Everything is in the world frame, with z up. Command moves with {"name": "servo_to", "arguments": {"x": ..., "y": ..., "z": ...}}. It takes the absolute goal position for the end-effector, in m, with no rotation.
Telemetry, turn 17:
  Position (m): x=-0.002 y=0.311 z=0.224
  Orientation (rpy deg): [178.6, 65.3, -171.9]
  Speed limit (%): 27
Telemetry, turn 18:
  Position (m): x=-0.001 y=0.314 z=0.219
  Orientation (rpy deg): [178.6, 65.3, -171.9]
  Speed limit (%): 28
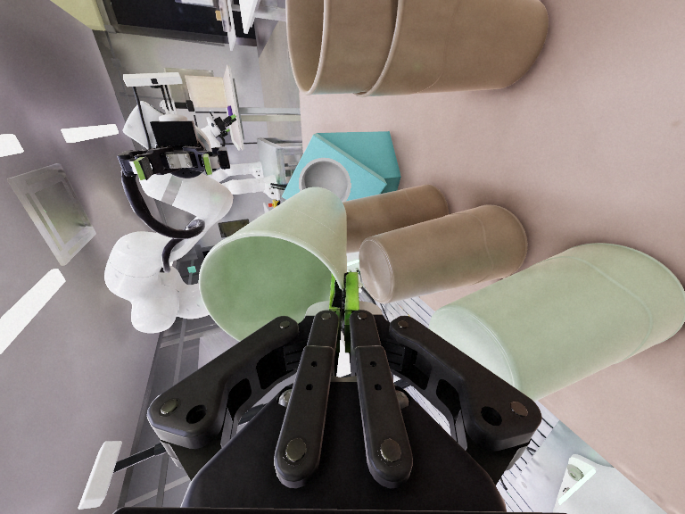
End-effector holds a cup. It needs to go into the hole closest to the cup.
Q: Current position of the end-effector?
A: x=-0.001 y=0.314 z=0.219
